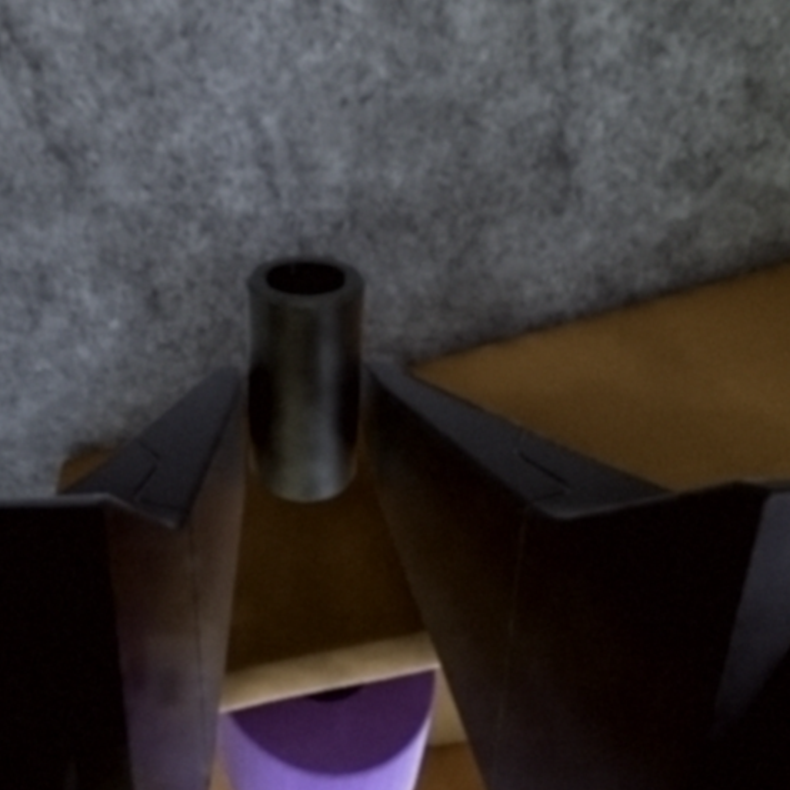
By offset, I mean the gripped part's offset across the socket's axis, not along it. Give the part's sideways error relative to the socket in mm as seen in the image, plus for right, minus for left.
-5.6 mm
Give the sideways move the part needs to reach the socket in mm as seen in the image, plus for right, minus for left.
+5.6 mm
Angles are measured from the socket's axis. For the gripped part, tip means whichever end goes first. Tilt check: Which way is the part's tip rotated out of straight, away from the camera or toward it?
The tip is rotated 5° toward the camera.
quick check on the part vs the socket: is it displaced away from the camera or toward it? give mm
toward the camera, 2.1 mm
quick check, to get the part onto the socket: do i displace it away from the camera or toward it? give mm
away from the camera, 2.1 mm
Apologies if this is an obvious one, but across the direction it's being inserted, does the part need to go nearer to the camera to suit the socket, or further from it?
further
